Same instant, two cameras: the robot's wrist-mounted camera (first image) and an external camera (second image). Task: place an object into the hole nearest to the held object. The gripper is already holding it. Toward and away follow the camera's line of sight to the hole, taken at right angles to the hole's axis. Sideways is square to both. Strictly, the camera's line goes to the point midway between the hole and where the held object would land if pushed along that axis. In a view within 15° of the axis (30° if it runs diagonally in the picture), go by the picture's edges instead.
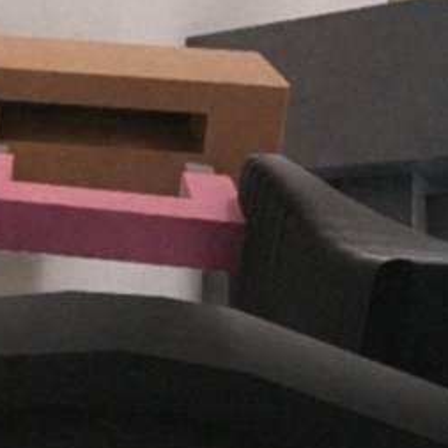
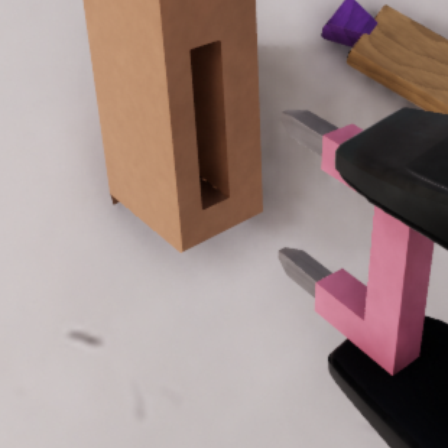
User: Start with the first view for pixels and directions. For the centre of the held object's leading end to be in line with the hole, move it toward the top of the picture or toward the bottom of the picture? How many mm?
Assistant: 2 mm down
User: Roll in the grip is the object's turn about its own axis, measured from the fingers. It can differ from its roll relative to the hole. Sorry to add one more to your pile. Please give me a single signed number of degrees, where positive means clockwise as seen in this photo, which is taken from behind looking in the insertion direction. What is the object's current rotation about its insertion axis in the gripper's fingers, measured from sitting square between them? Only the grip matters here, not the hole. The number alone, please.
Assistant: 3
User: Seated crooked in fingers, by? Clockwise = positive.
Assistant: +3°
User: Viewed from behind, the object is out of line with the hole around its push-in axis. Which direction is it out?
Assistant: Clockwise
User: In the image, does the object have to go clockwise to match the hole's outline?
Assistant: No.
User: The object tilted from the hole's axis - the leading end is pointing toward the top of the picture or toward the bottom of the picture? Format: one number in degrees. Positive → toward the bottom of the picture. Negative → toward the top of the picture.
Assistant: 1
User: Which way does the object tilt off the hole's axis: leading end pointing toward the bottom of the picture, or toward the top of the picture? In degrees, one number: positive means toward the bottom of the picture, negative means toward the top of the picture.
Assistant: 1
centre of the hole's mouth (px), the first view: [99, 126]
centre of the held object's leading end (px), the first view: [94, 159]
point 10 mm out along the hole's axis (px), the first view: [101, 139]
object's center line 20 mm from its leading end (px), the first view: [95, 192]
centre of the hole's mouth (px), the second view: [211, 128]
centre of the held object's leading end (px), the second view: [282, 186]
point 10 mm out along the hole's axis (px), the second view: [235, 143]
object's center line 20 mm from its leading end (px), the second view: [344, 229]
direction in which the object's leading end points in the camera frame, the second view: [-0.65, -0.36, 0.67]
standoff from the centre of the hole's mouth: 29 mm
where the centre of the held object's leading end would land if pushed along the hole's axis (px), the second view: [206, 137]
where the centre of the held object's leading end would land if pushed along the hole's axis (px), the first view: [90, 119]
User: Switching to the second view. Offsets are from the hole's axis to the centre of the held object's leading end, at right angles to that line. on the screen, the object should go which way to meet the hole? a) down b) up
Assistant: b
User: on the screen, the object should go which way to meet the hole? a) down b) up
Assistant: b
